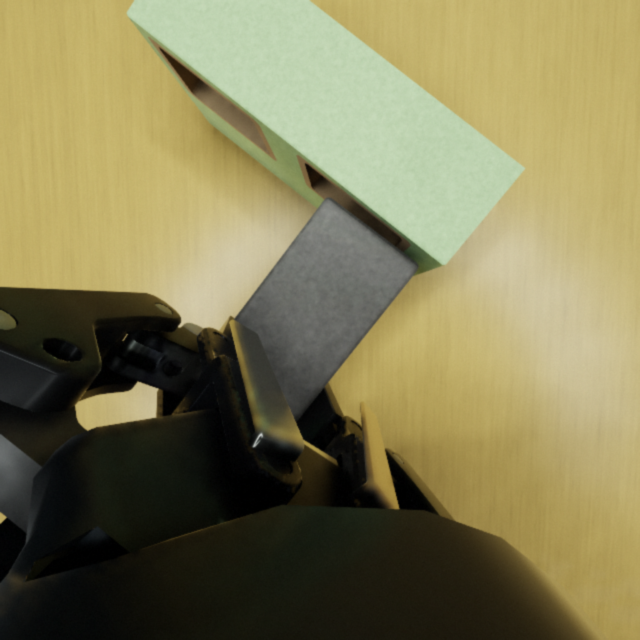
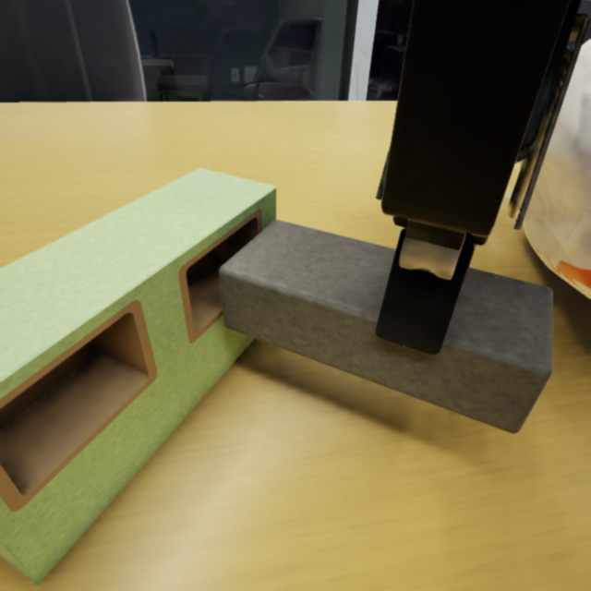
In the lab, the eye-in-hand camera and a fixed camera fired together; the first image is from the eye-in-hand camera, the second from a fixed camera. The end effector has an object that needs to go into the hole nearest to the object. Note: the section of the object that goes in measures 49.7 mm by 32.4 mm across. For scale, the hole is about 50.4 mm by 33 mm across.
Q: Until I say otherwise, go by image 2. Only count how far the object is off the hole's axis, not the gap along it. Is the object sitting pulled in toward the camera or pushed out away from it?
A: Pushed out away from the camera, 14.0 mm.

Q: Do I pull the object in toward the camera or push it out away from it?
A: Pull it in toward the camera, 14.0 mm.

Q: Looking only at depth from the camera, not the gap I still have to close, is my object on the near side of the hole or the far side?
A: It's on the far side.

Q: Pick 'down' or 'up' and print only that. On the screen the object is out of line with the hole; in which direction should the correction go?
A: down

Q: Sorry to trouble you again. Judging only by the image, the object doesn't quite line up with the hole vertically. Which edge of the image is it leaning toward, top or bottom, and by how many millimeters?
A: Top, 4.2 mm
